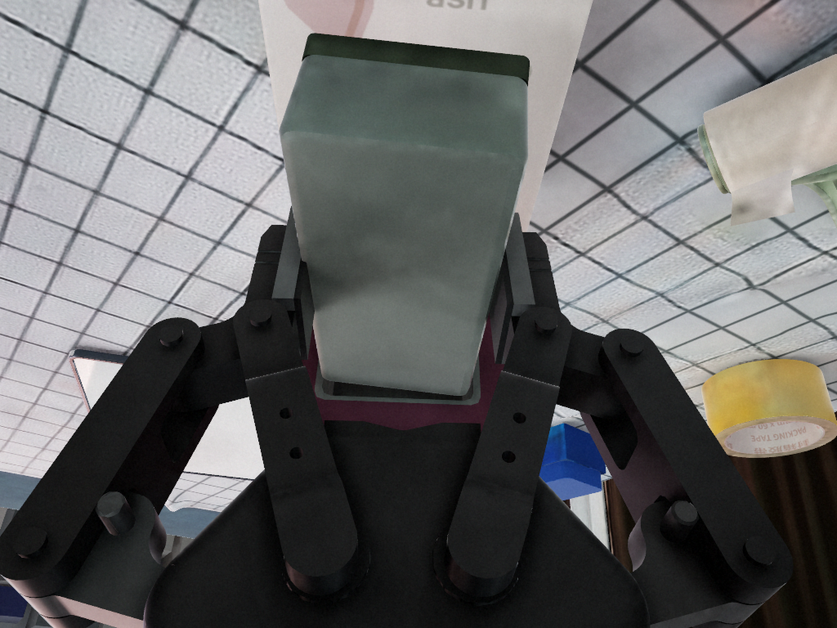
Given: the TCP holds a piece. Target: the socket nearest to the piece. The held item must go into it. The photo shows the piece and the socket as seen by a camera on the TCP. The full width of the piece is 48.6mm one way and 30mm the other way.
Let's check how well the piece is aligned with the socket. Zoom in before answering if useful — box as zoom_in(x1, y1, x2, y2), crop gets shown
zoom_in(30, 80, 530, 580)
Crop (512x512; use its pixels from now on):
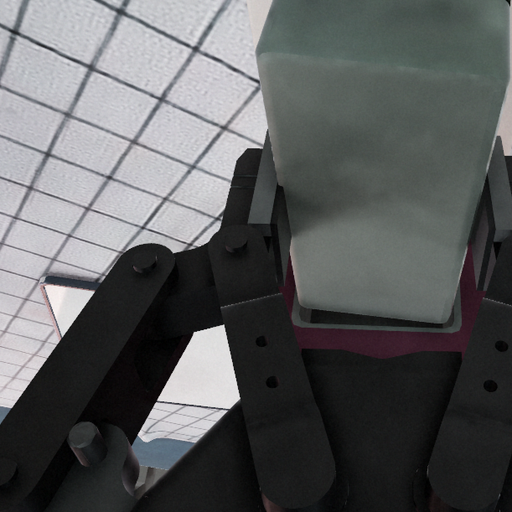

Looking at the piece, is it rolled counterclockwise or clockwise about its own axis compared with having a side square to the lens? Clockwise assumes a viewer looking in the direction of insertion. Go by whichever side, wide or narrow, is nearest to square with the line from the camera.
clockwise

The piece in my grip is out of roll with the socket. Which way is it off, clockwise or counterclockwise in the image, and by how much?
Clockwise, by 5°.

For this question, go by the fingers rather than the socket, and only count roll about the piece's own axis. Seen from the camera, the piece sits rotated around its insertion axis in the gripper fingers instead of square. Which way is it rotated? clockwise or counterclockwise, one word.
clockwise

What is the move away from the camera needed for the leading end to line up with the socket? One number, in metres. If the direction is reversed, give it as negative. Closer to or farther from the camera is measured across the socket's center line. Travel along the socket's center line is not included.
-0.0017

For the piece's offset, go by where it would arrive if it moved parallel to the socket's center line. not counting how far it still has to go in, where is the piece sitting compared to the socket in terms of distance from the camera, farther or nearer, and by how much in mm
farther, 1.7 mm

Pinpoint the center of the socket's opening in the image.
(378,282)

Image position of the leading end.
(378,277)

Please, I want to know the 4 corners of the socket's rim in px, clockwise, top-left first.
(307,238), (452,244), (454,328), (298,322)

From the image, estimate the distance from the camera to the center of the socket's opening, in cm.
23.0 cm

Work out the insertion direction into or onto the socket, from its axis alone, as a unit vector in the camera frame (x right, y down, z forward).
[-0.04, 0.51, 0.86]

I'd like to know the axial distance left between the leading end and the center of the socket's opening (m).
0.0005 m

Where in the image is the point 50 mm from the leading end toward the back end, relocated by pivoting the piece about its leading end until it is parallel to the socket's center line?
(382,190)

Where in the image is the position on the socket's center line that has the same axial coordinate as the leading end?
(378,281)

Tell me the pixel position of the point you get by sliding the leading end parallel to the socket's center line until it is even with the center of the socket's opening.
(378,277)
